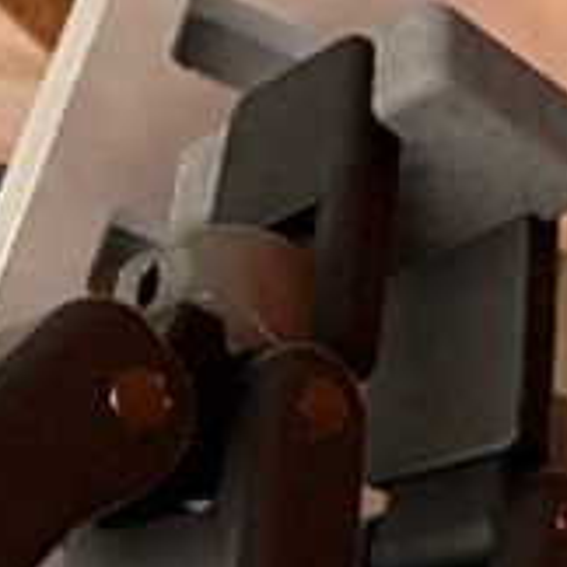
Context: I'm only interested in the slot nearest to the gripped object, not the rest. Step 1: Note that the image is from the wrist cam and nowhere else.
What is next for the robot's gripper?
Tilt the gripped object's back end 4.7° toward the bottom of the picture and 25.3° toward the viewer, pivoting on its leading end. Shift the gripped object 2.6 mm toward the bottom of the picture. Then slide it straight in.
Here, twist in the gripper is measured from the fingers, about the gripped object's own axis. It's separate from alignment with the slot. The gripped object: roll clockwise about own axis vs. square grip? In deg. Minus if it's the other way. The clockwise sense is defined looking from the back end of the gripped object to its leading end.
-1.3
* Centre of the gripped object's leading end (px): (254, 242)
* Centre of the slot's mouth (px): (195, 286)
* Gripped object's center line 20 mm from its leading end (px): (374, 179)
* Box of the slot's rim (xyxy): [82, 203, 301, 367]
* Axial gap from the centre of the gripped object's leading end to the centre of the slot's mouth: 25.8 mm
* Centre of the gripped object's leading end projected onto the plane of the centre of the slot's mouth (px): (186, 269)
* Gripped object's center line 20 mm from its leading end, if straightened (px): (322, 215)
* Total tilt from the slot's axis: 25.7°
